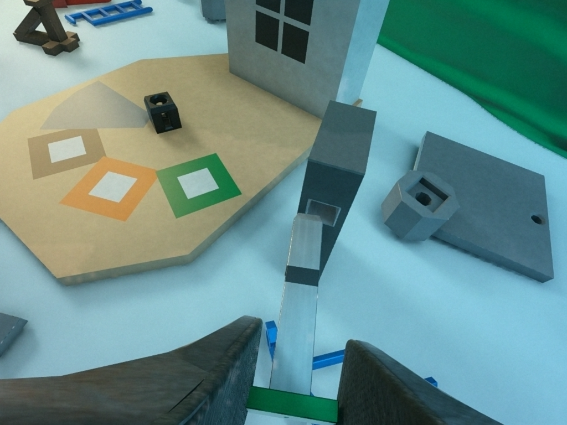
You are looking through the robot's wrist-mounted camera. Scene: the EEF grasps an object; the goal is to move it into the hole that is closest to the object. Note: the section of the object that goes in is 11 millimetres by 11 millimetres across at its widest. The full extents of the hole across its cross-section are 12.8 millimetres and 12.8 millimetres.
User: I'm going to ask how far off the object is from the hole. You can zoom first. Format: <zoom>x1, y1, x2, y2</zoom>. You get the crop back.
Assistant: <zoom>210, 130, 410, 330</zoom>
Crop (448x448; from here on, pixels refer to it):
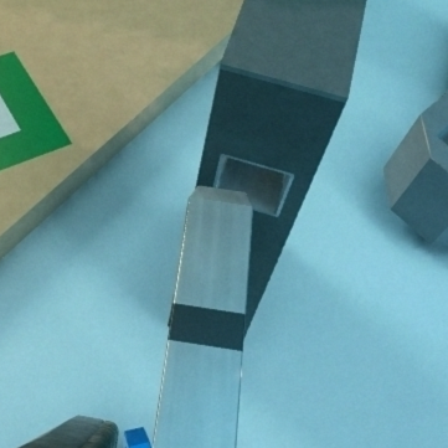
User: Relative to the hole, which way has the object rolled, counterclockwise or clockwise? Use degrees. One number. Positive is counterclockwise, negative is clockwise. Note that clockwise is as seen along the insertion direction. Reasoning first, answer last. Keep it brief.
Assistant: Across its leading end, its midline runs from [193, 198] to [244, 205]
Matched to the hole, that would run from [193, 197] to [244, 206]
So it's rolled about 2° counterclockwise
Answer: 2
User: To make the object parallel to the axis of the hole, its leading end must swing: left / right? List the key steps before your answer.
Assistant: Leading end at [218, 201]
30 mm back along its center line: [201, 361]
If it were straight, that would be at [170, 354]
The difference has a component of 31.2 px right
At about 6.68 px/mm, that's 31.2 / 6.68 = 4.7 mm
Its tail end leans asin(4.7 / 30) = 9° that way, so its leading end points left
Answer: right
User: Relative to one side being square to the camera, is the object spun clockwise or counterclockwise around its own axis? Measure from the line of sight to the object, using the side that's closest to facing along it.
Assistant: clockwise
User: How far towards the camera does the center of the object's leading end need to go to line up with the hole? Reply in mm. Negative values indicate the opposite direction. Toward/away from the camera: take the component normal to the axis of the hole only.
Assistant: -4.9
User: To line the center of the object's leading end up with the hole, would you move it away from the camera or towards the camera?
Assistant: away
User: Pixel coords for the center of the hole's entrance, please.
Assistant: [250, 186]
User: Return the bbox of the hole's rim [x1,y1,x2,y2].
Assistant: [213, 156, 291, 214]
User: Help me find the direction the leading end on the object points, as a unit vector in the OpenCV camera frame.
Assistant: [0.14, -0.78, 0.61]
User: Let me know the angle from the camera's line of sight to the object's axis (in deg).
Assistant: 53
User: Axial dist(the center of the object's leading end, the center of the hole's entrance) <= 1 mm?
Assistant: no
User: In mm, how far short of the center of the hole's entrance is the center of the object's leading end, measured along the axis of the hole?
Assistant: 9.3 mm
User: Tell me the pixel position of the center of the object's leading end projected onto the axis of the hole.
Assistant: [239, 224]
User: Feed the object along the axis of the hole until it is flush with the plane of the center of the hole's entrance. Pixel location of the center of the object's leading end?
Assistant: [230, 163]
